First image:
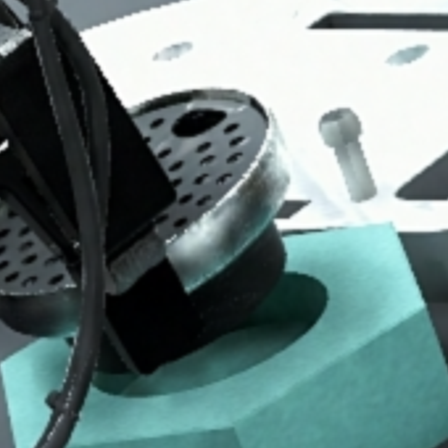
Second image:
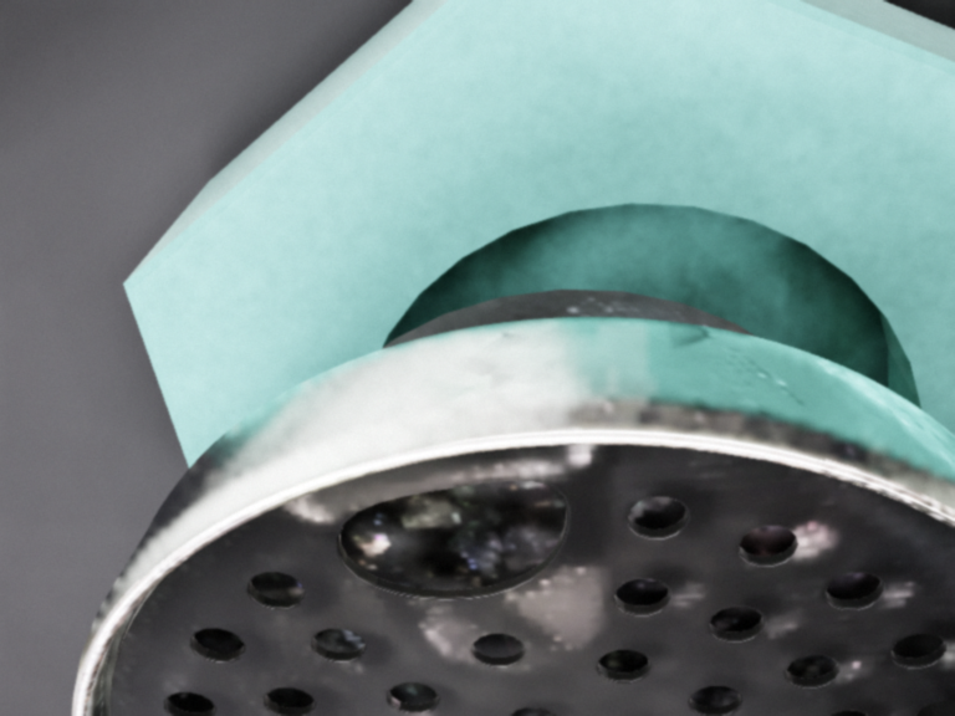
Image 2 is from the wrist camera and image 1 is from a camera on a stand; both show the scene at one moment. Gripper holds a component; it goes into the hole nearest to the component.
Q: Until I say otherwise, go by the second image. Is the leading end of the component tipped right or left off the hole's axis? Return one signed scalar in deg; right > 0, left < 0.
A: 0

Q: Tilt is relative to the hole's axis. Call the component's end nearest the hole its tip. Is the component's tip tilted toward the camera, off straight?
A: Yes.

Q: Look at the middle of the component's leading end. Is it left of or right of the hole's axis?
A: Left
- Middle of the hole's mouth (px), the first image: (206,333)
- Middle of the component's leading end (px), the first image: (181,301)
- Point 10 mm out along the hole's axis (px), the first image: (194,300)
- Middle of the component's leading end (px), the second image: (572,508)
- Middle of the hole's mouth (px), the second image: (634,463)
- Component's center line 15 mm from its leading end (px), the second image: (574,611)
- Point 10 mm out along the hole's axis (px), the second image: (638,512)
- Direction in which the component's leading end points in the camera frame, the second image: [0.05, -0.61, 0.79]
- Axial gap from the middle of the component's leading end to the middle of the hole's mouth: 8.4 mm
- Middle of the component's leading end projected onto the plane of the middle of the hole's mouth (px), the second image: (571,467)
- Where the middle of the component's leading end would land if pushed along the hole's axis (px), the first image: (191,329)

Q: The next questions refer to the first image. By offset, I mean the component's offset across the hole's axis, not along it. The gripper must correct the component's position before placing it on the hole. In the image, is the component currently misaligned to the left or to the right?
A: To the left

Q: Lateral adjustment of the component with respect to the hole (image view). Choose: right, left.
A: Right
